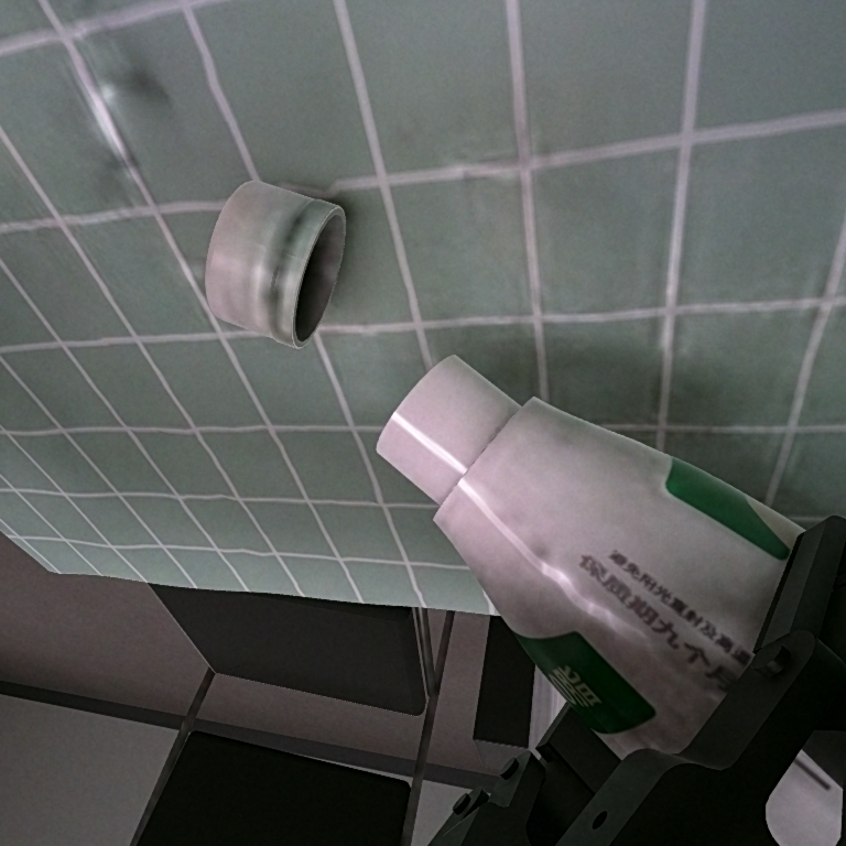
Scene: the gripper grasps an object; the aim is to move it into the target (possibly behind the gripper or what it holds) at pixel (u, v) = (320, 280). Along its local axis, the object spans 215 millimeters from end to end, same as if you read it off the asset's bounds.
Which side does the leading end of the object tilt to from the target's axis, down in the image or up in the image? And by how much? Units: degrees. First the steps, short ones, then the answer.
Leading end at (417, 405)
50 mm back along its center line: (586, 542)
If it were straight, that would be at (612, 472)
The difference has a component of 67.2 px down in the image
At about 4.23 px/mm, that's 67.2 / 4.23 = 15.9 mm
Its back end leans asin(15.9 / 50) = 19° that way, so its leading end points up in the image
Answer: up, 19°
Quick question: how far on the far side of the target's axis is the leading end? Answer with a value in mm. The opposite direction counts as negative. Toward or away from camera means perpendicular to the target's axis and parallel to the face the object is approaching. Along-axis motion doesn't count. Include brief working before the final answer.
Leading end at (417, 405), target at (320, 280)
Gap along the axis ≈ 34.6 mm
Pushed straight in, it lands at (282, 357)
Its miss has a component of 13.1 px toward the camera
Scale that way ≈ 1.0 px/mm
Offset = 13.1 / 1.0 = 13.1 mm
Answer: -13.1
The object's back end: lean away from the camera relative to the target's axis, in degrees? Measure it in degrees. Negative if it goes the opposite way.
-14
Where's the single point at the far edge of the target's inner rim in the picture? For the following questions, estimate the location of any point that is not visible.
(332, 288)
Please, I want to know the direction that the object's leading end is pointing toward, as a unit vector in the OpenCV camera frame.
[-0.76, -0.62, 0.18]
